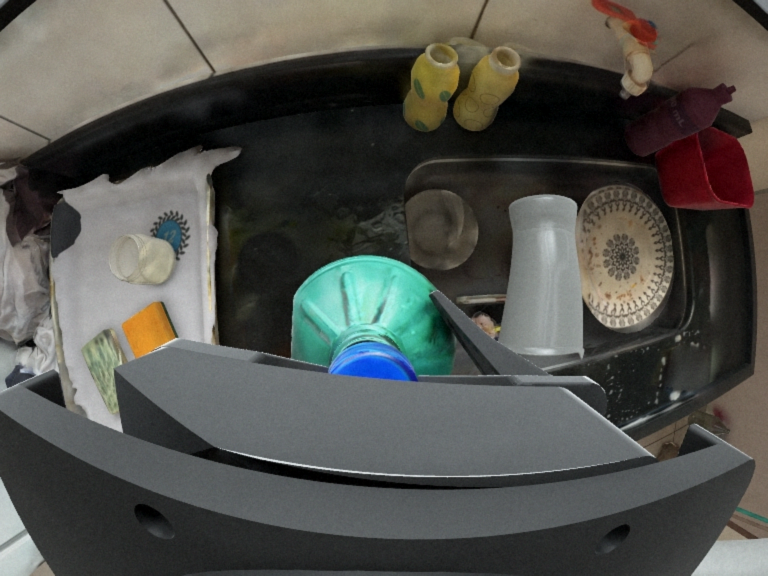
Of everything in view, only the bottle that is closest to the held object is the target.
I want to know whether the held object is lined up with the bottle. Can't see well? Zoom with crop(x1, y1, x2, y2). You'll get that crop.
crop(260, 310, 440, 490)
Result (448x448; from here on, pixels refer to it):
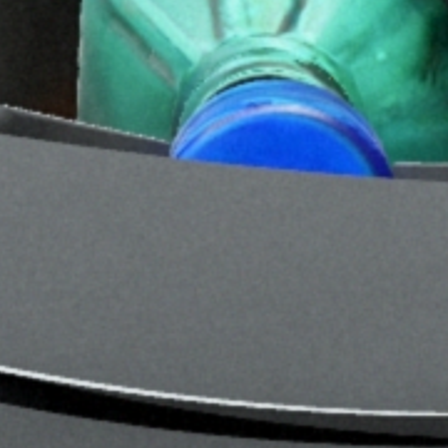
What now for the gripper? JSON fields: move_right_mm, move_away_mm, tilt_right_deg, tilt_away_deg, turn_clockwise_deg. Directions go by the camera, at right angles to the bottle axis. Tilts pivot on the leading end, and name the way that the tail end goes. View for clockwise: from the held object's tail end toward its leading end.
{"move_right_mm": -1.1, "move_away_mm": -4.6, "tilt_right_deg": 0, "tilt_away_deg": 5, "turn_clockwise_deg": 0}
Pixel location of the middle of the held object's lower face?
(277, 190)
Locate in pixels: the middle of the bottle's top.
(269, 157)
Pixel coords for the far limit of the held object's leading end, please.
(280, 296)
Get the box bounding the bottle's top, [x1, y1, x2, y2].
[182, 71, 356, 239]
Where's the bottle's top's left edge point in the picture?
(181, 158)
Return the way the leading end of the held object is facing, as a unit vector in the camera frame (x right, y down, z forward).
[-0.05, 0.09, 0.99]
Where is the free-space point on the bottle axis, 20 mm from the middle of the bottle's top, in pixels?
(269, 194)
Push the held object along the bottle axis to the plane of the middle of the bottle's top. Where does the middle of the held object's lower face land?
(276, 185)
